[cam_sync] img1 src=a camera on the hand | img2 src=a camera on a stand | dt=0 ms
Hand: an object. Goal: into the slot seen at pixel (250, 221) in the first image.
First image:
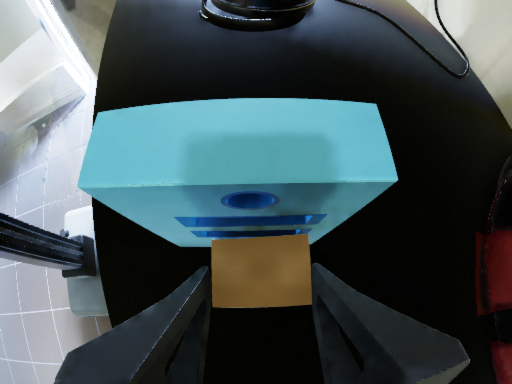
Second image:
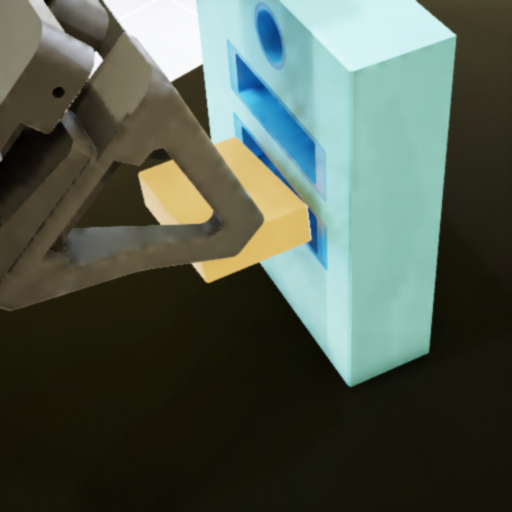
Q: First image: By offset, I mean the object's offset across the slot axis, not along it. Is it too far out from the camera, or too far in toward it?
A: Too far out from the camera, 21.8 mm.
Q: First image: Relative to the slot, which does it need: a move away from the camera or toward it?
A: toward
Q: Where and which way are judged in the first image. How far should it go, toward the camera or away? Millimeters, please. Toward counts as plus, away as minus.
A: +21.8 mm
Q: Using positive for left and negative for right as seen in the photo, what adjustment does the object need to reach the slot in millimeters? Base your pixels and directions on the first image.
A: +4.1 mm
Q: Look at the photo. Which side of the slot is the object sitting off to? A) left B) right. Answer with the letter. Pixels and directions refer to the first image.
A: B
